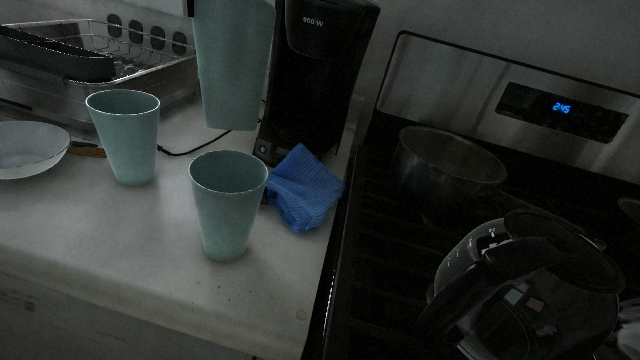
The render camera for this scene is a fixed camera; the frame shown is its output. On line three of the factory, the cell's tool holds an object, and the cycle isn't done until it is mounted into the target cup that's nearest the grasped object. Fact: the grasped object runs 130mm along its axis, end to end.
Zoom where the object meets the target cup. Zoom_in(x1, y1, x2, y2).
zoom_in(70, 0, 400, 330)
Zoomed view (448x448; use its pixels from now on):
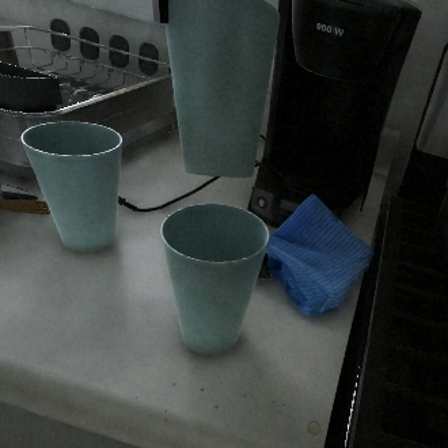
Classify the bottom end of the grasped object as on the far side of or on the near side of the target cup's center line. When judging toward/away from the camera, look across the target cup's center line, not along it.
Far side
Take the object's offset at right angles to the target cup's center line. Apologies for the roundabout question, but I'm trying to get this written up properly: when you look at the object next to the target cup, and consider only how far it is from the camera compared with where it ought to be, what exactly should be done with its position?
Move it closer to the camera
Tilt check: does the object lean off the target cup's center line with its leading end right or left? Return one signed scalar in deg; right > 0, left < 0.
+2
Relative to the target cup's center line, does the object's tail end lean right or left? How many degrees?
2° left
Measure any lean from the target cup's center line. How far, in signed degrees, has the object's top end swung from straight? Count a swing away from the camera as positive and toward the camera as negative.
+24°
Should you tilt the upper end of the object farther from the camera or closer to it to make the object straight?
closer
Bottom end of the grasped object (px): [219, 175]
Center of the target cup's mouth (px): [217, 230]
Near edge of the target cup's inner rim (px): [215, 261]
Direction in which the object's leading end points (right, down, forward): [-0.08, 0.98, 0.20]
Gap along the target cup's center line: 39 mm
